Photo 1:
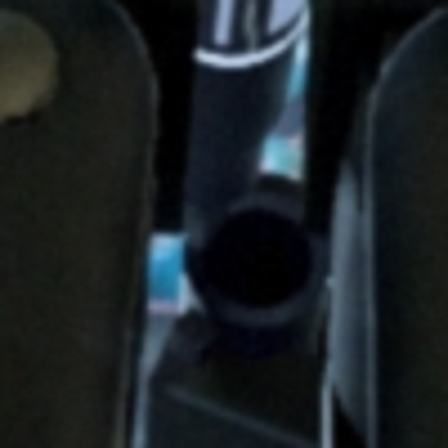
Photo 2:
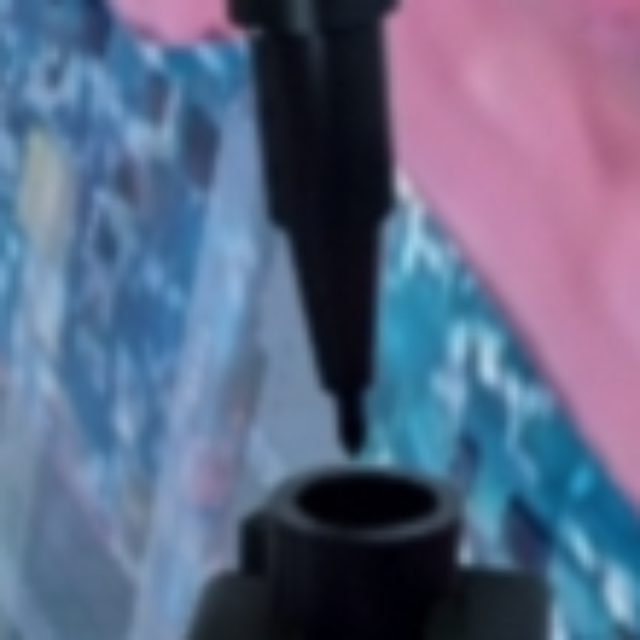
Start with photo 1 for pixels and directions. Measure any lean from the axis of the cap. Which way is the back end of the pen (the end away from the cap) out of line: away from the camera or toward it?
Toward it
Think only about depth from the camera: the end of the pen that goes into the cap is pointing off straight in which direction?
Away from the camera
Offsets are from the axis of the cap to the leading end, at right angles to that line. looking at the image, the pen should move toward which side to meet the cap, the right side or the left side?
the right side
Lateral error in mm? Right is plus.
-4.5 mm
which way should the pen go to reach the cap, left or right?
right
